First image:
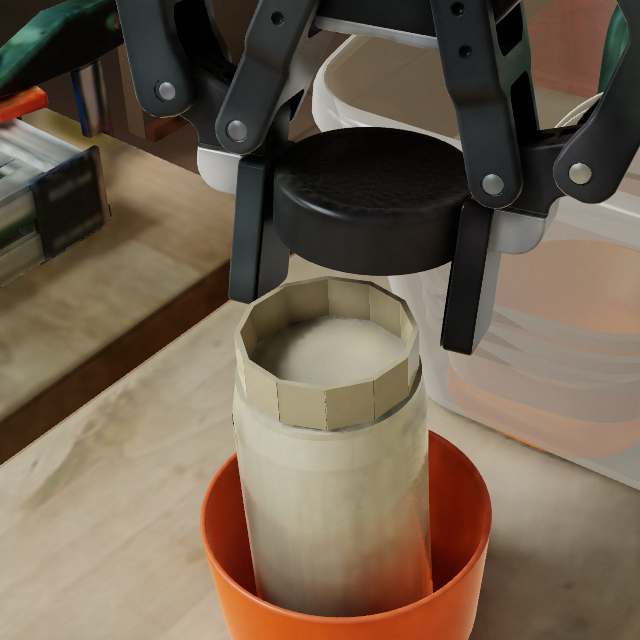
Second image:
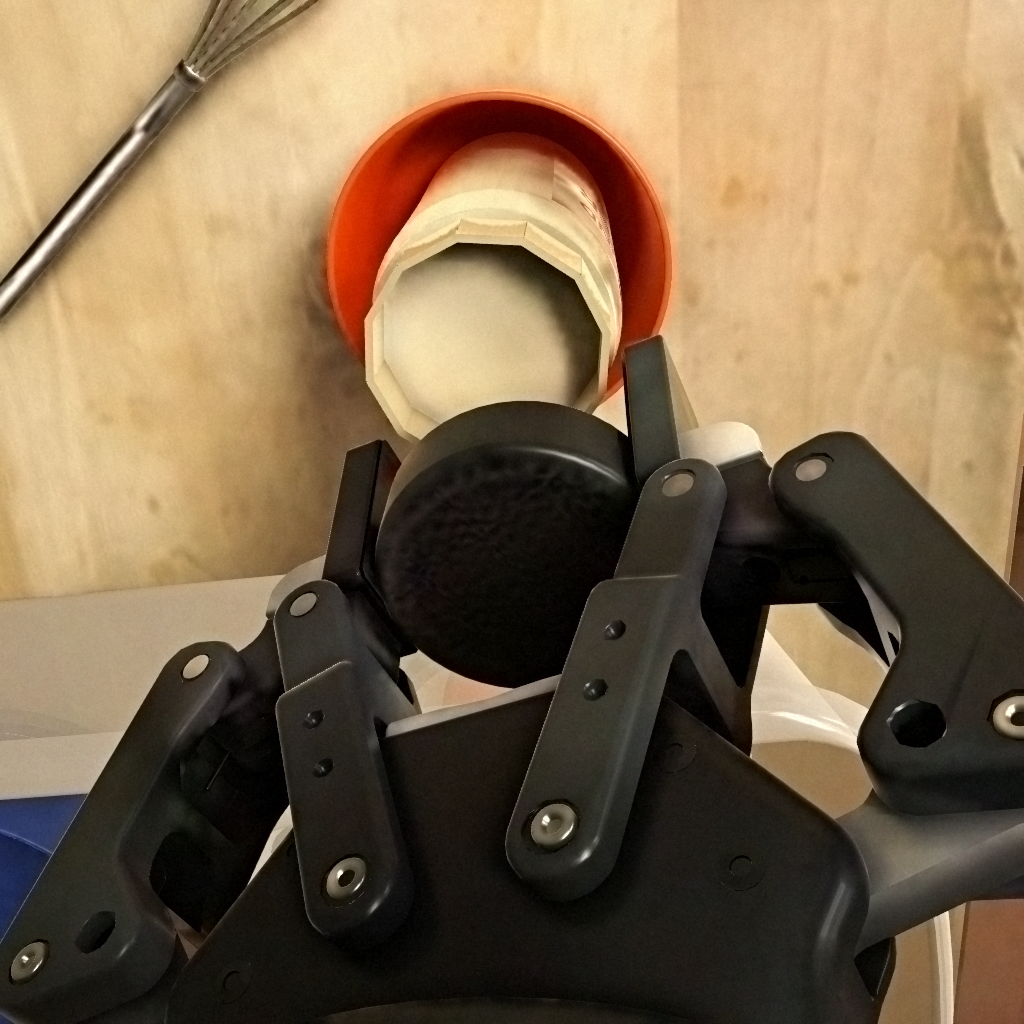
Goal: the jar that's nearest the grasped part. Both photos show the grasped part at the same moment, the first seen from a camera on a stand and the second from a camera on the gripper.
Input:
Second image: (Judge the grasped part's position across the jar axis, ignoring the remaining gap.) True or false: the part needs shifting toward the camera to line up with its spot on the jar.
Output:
True

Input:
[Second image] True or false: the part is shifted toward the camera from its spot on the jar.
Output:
False

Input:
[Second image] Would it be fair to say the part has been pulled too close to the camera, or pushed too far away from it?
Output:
pushed

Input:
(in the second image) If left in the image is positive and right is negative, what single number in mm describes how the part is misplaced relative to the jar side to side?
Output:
-11.5 mm

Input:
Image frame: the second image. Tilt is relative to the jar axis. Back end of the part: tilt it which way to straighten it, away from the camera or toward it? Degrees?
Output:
Toward the camera, 7°

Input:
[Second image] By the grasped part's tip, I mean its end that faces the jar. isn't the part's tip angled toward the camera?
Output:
yes
